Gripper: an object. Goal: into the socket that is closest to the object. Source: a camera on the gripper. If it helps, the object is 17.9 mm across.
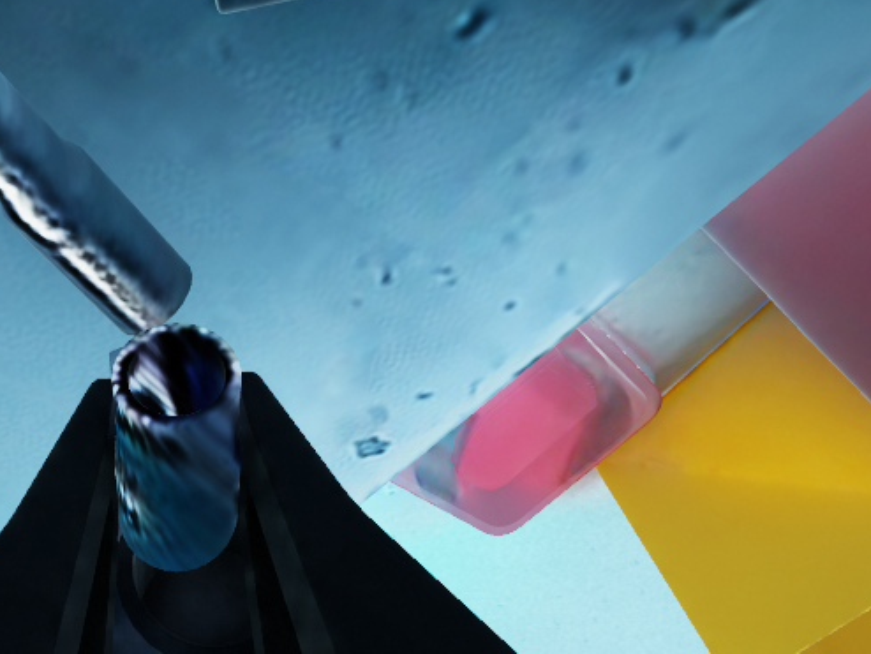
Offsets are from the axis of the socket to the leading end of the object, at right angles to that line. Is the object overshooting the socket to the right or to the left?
left
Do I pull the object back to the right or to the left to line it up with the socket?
right
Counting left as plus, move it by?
-5.1 mm
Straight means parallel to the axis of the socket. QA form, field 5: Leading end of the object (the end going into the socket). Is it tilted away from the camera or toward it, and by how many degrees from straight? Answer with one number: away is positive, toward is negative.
4°
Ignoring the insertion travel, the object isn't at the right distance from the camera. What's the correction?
Bring it closer to the camera.
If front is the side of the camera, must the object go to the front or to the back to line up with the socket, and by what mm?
To the front, 5.7 mm.
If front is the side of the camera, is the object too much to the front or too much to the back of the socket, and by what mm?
Too much to the back, 5.7 mm.
